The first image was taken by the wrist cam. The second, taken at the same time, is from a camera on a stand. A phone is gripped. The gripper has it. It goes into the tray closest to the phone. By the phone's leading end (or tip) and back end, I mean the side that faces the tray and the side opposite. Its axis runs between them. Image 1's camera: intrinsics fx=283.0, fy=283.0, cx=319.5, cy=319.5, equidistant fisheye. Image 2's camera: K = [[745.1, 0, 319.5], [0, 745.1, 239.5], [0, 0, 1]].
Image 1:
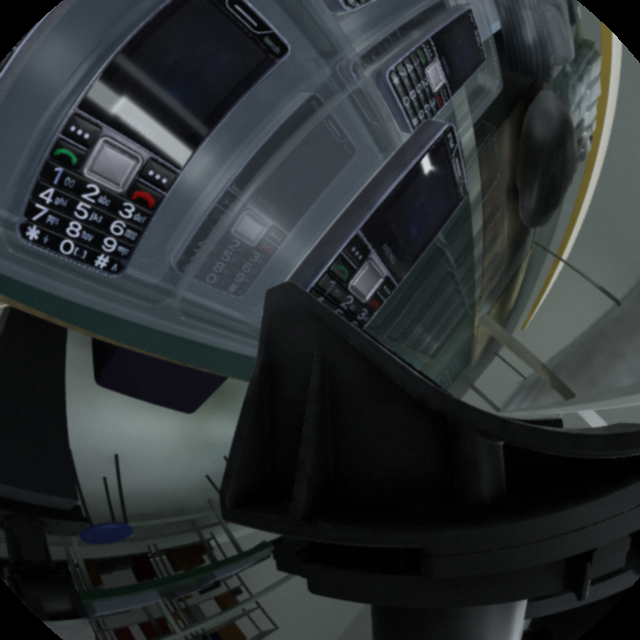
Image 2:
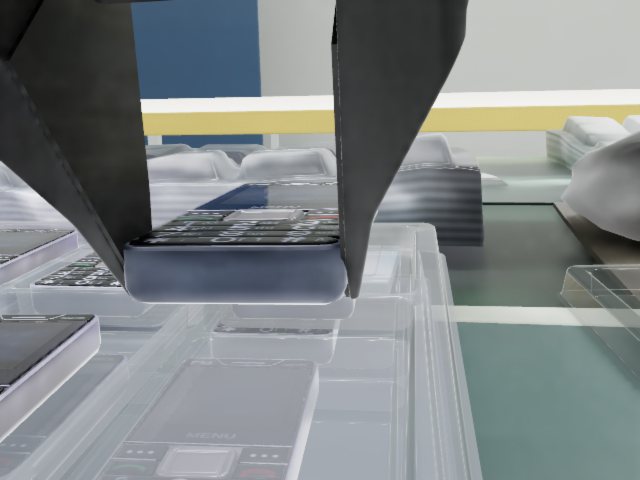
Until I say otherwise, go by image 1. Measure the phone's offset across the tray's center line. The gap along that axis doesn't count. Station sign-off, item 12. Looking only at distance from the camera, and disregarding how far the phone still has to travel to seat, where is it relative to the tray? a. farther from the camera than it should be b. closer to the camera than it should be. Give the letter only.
a
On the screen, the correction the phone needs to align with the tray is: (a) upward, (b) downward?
(b) downward
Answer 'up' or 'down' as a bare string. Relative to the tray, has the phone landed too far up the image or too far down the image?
up
